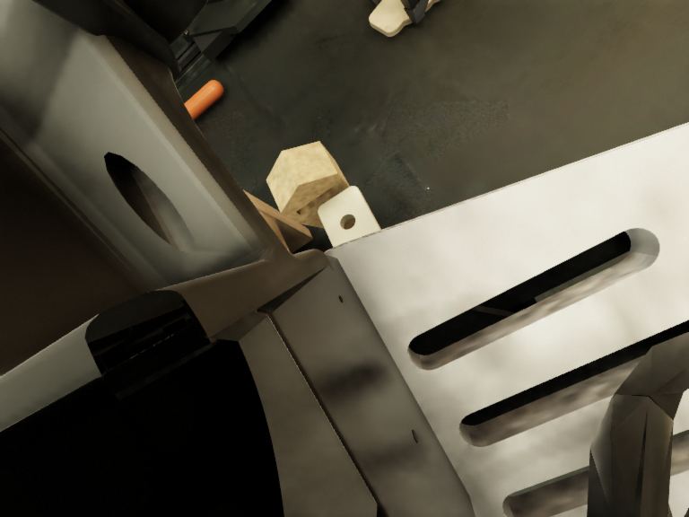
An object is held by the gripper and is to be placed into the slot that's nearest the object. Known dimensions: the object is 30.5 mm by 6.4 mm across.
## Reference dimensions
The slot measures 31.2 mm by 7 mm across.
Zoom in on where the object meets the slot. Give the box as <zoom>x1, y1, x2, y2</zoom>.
<zoom>280, 140, 410, 270</zoom>
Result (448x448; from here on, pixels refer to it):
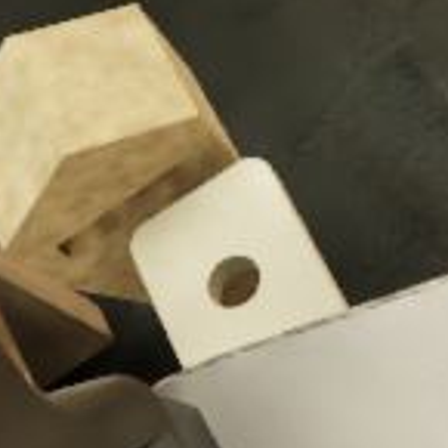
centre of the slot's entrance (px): [129, 209]
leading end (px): [195, 197]
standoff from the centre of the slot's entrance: 4.7 mm
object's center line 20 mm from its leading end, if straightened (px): [241, 282]
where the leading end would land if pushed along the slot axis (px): [185, 178]
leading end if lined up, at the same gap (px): [139, 228]
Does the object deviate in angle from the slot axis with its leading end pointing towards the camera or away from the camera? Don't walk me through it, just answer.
away
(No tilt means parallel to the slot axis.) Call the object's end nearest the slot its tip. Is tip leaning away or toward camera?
away
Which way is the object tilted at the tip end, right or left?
Right
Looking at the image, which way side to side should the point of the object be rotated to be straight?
Left
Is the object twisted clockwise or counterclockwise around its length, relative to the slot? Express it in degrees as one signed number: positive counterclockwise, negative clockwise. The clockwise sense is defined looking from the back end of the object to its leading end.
-1.3
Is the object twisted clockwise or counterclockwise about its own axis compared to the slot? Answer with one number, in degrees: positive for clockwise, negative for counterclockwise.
1.3
